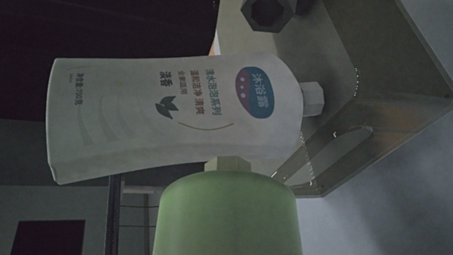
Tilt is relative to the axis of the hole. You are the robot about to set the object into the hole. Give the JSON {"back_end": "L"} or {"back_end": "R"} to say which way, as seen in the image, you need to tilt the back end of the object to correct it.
{"back_end": "L"}
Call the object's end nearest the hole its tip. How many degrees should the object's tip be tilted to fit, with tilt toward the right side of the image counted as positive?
12°
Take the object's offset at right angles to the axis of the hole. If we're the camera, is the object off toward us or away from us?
away from us
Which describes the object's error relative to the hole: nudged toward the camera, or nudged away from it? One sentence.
It's nudged away from the camera.
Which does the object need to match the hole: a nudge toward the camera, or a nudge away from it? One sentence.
It needs a nudge toward the camera.
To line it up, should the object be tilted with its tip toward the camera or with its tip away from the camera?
Tilt it 2° with its tip toward the camera.
